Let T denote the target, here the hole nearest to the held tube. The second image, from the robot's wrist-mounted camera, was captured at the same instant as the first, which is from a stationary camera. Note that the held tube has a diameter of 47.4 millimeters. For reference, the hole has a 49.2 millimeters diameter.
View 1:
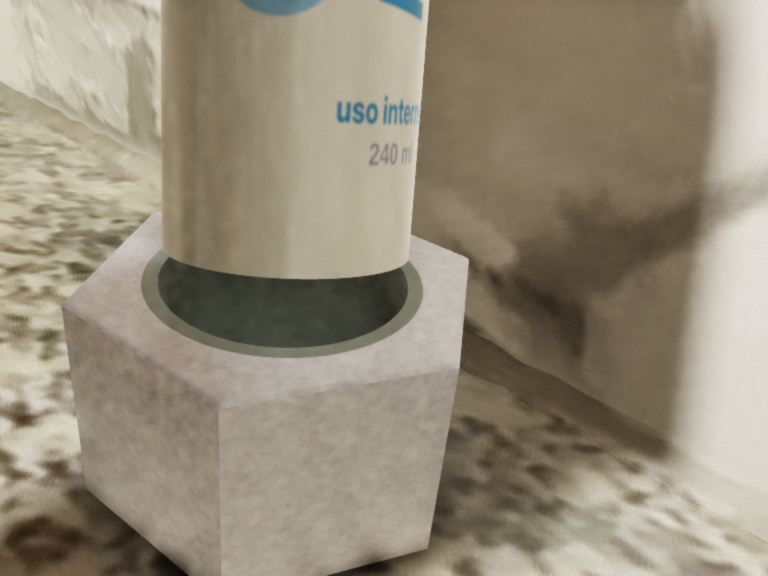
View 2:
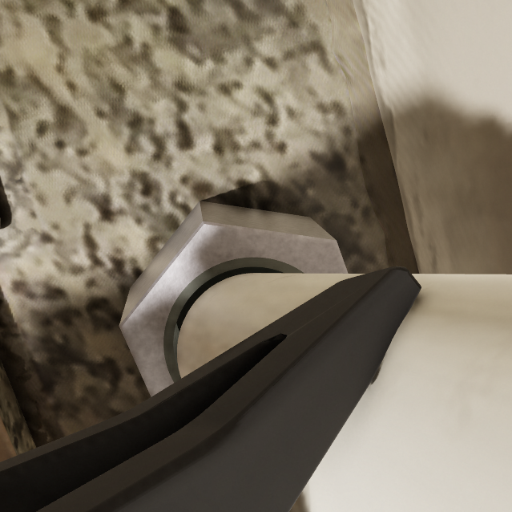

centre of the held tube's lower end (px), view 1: (287, 248)
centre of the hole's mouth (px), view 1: (285, 277)
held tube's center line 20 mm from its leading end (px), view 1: (291, 145)
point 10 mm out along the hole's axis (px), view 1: (287, 232)
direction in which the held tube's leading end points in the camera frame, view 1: [-0.07, 0.96, 0.25]
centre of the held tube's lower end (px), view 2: (254, 350)
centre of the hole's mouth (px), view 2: (251, 342)
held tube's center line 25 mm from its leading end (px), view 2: (274, 361)
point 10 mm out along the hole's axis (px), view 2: (255, 354)
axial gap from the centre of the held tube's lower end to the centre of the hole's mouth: 6.5 mm
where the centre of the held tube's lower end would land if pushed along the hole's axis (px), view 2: (252, 343)
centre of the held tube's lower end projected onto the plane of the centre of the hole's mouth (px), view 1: (286, 277)
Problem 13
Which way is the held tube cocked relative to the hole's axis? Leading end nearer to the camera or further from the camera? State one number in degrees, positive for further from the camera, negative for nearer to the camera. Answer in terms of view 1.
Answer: -15.2
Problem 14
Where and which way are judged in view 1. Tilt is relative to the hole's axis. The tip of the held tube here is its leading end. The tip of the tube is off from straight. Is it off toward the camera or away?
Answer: toward
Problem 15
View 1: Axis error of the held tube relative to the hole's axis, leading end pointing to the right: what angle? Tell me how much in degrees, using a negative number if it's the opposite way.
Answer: -0.2
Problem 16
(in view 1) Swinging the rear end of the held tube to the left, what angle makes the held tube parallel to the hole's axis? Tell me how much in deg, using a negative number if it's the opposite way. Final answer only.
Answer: +0.2
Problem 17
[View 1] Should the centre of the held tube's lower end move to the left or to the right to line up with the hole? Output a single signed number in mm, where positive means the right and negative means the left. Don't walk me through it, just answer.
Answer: -0.2
